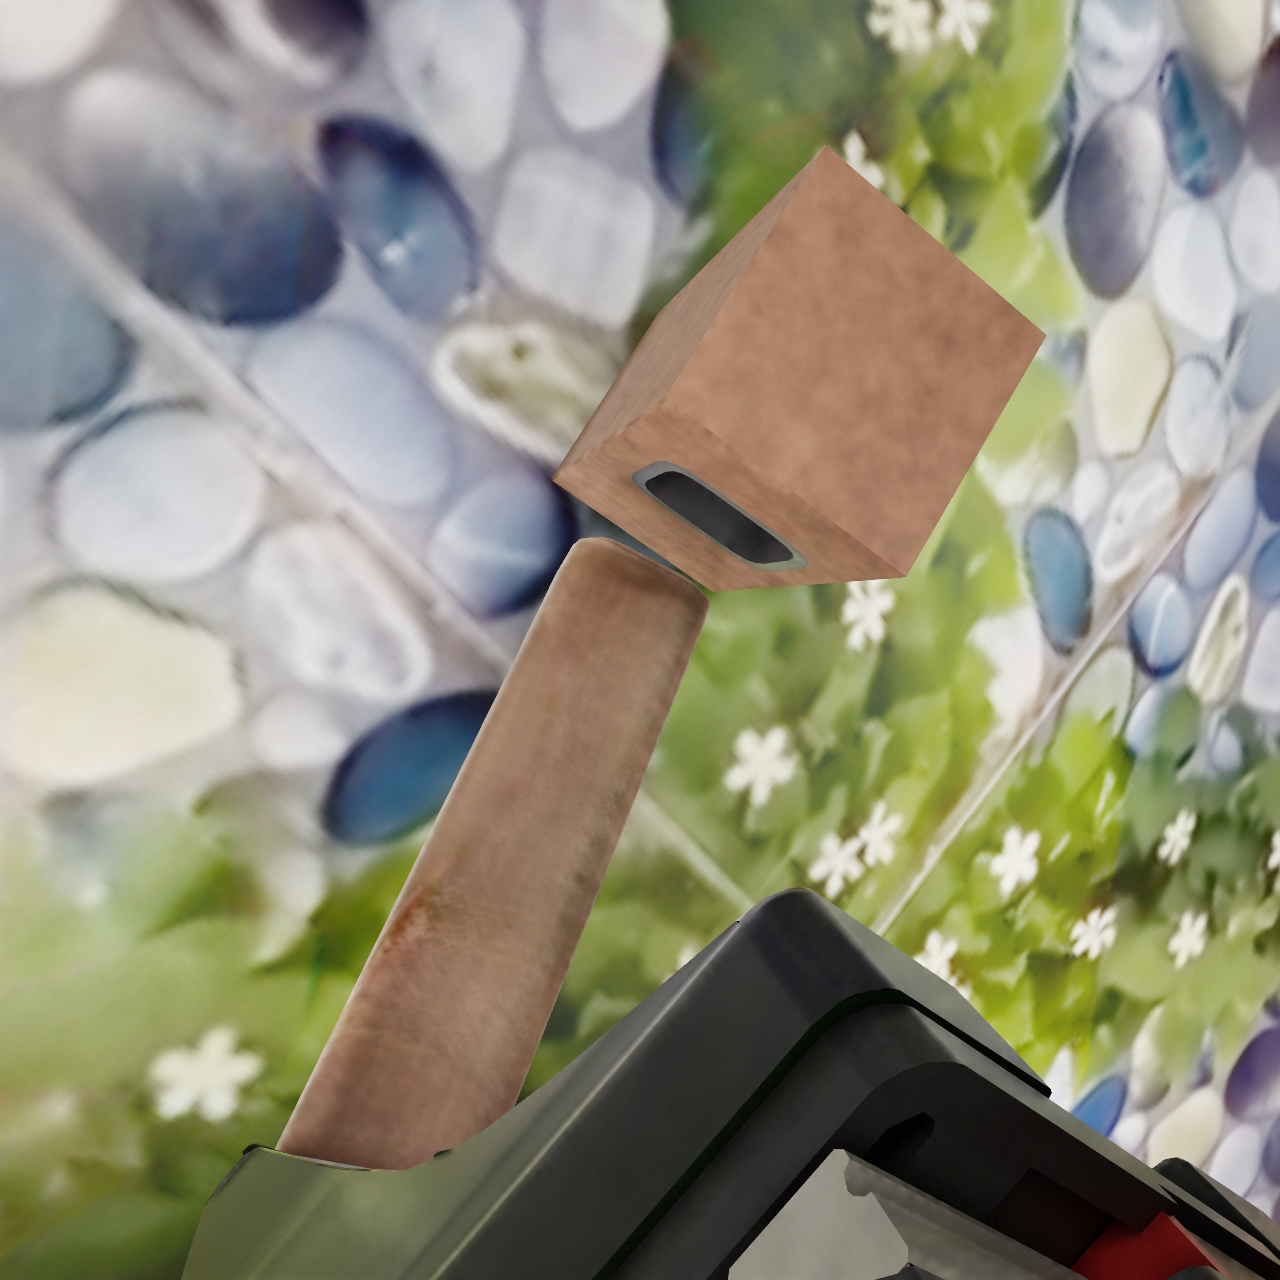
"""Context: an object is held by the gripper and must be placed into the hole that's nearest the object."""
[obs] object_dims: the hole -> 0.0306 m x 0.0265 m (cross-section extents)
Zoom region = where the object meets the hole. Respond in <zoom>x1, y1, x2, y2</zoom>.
<zoom>280, 320, 1030, 1070</zoom>
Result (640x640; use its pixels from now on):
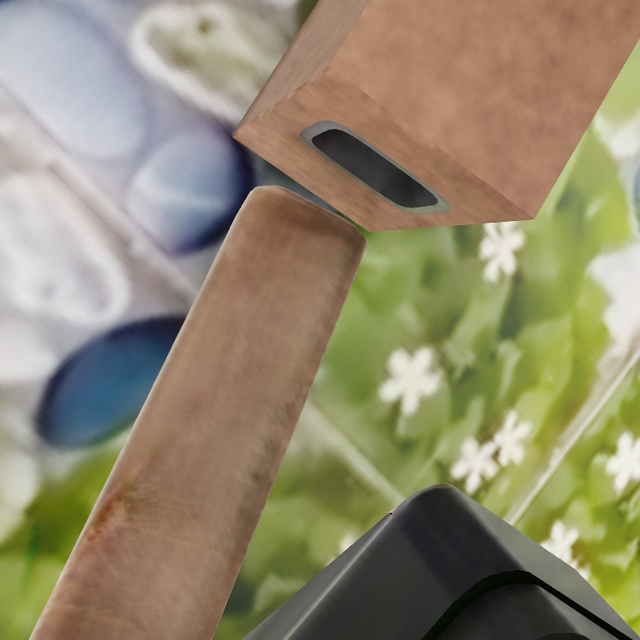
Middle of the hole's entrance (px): (373, 170)
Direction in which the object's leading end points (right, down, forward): [0.34, -0.81, 0.47]
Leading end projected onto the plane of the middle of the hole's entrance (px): (344, 158)
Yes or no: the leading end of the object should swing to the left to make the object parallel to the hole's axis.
No
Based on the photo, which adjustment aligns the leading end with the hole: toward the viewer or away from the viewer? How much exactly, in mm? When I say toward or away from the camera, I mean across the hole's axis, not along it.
Toward, 4 mm
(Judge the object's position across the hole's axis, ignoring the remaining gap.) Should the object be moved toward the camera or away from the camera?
toward the camera
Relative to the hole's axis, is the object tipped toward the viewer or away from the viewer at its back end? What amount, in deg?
Toward, 21°
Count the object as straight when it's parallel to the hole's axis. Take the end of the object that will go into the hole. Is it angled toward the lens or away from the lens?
Away from the lens
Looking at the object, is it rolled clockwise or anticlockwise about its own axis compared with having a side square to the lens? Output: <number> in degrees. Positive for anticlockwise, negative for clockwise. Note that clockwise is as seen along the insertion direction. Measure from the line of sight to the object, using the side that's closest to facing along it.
-7
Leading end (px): (303, 223)
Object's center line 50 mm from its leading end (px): (221, 409)
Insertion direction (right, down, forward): [0.52, -0.84, 0.13]
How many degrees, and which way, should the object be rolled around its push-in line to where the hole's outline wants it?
8° clockwise.
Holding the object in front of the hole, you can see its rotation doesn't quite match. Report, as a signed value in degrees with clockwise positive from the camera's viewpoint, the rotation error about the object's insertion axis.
-8 degrees
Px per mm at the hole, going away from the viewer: 1.2
